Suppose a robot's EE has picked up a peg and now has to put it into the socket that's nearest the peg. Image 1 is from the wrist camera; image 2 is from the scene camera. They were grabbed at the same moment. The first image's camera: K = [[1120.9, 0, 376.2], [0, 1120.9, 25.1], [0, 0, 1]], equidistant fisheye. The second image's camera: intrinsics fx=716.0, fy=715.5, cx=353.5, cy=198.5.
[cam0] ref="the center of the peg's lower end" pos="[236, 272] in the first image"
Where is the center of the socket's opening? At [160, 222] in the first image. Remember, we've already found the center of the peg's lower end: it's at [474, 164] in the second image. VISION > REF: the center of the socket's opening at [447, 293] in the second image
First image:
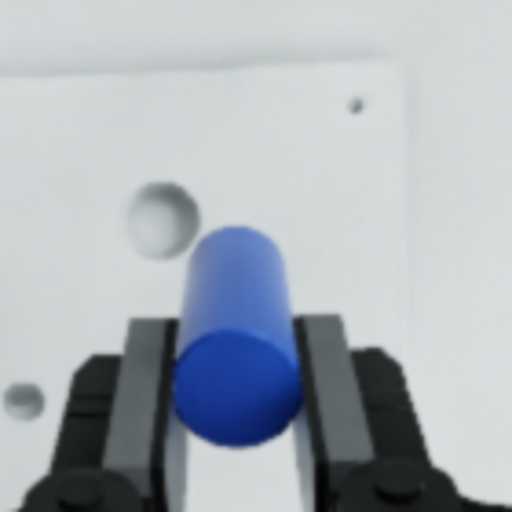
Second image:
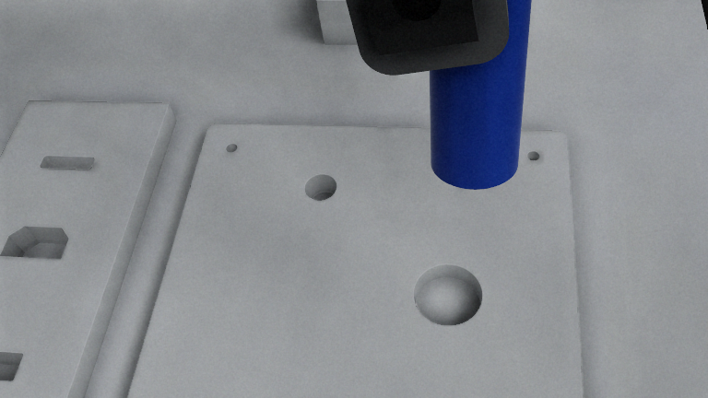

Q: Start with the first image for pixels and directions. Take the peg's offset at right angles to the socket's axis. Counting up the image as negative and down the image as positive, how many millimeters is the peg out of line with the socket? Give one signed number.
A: -4.9 mm
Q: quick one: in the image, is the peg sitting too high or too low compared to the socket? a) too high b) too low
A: a
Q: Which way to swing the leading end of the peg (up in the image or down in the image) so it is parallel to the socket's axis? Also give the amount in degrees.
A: 1° down
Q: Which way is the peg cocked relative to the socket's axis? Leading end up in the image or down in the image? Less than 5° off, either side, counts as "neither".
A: neither
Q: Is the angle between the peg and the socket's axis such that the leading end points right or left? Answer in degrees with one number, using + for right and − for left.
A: 15
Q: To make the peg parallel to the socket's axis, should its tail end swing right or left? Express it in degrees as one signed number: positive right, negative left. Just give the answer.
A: 15
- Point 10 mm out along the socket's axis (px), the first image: [169, 233]
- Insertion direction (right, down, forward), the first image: [-0.38, -0.06, 0.92]
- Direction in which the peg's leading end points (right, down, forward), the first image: [-0.12, -0.08, 0.99]
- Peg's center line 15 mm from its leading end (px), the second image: [476, 96]
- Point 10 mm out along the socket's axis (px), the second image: [447, 275]
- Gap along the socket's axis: 57.0 mm
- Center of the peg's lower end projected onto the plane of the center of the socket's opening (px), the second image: [467, 300]
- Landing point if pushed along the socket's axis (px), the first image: [165, 199]
